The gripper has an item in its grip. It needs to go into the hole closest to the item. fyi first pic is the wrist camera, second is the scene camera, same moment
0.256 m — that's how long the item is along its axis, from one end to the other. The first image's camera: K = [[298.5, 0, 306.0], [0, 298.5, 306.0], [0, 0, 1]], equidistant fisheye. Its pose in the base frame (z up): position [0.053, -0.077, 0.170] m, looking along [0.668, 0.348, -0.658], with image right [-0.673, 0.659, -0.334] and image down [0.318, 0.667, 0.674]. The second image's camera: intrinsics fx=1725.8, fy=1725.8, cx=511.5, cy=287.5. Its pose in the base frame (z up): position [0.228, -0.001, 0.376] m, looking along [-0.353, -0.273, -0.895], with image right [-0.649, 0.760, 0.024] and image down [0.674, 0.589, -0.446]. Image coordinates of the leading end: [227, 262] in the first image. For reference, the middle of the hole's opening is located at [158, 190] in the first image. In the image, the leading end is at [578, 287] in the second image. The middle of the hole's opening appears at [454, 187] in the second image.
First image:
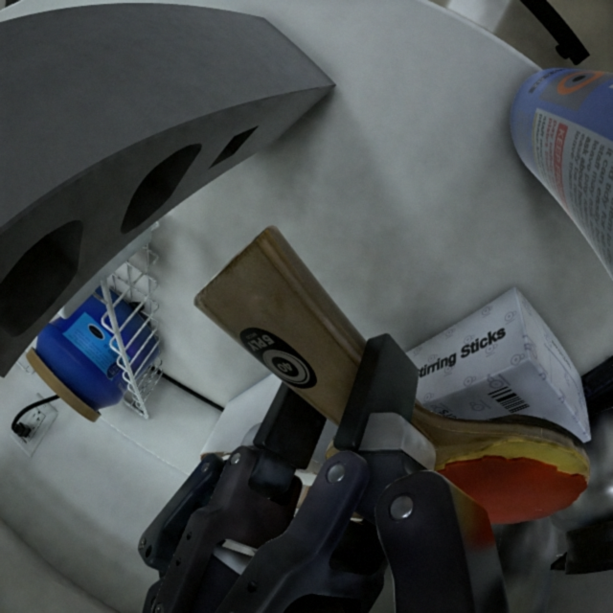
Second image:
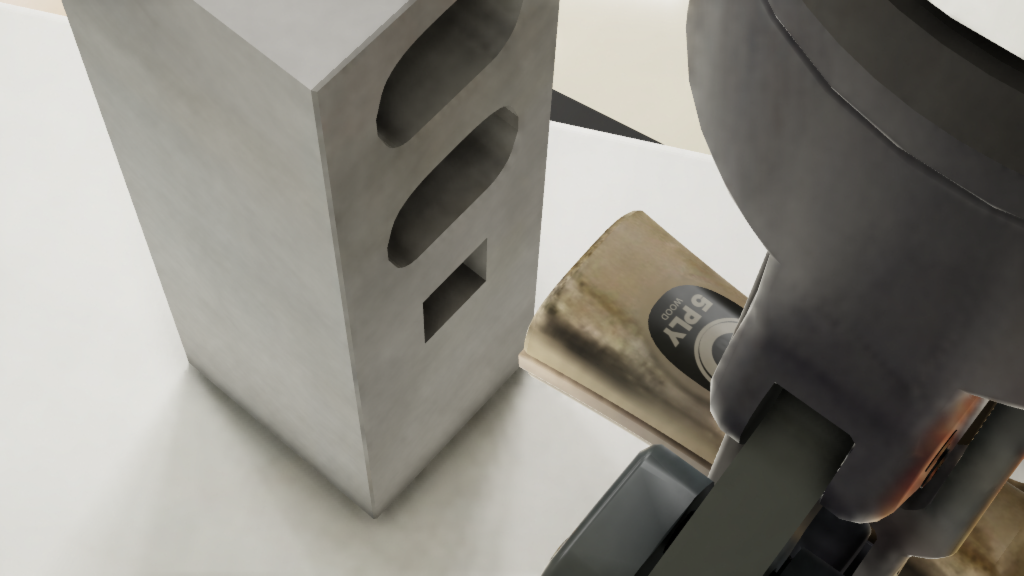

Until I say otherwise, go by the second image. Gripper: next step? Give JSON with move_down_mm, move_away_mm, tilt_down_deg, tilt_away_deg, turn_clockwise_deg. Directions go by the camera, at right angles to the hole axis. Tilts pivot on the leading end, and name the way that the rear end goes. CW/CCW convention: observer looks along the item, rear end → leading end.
{"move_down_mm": -0.6, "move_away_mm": 0.5, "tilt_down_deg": 1, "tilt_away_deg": 3, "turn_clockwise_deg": 0}

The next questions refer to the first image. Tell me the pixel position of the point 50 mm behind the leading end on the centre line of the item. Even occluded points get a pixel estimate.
[335, 375]

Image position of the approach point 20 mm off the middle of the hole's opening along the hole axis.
[207, 239]

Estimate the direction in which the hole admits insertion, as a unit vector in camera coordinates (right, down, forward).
[-0.66, -0.67, -0.35]

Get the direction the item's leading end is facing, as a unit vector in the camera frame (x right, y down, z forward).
[-0.64, -0.71, -0.31]

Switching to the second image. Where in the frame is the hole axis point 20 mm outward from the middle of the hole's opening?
[542, 254]

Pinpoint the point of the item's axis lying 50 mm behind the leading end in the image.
[821, 463]

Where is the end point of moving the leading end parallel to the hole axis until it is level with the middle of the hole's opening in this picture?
[451, 189]

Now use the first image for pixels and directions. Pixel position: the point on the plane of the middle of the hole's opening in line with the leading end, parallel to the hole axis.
[157, 192]

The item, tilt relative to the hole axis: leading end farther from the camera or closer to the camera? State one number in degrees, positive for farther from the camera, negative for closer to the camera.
2

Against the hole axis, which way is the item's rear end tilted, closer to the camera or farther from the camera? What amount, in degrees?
Closer, 2 deg
